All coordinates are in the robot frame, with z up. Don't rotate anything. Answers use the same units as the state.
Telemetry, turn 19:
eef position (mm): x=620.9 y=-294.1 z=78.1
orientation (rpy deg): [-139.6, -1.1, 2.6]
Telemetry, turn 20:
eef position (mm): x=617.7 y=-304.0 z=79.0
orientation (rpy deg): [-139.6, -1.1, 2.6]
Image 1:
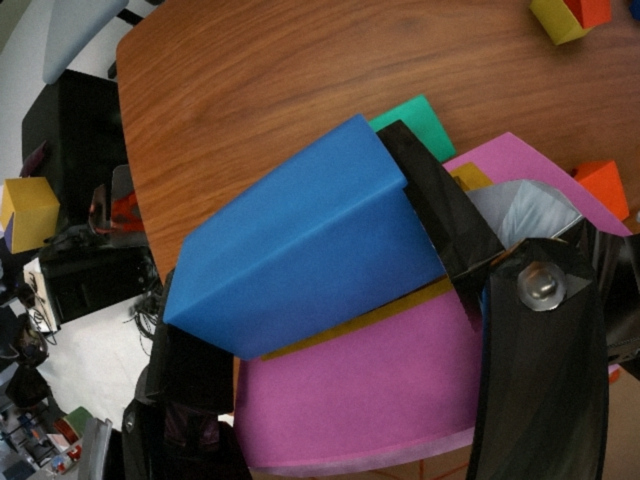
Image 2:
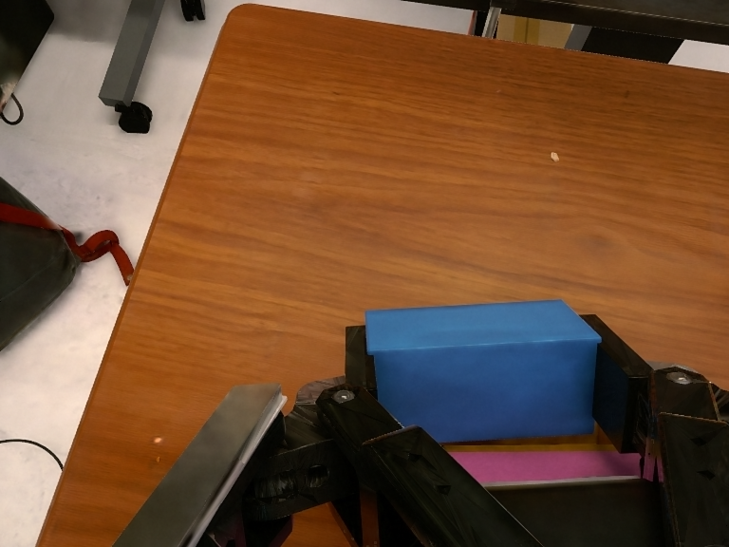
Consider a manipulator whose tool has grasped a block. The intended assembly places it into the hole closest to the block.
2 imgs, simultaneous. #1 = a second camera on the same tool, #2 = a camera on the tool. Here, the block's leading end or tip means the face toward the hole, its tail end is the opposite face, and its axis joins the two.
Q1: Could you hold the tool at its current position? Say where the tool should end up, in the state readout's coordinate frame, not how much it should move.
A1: x=617.7 y=-304.0 z=79.0
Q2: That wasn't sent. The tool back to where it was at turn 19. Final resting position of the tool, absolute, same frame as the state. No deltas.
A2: x=620.9 y=-294.1 z=78.1
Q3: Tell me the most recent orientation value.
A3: [-139.6, -1.1, 2.6]
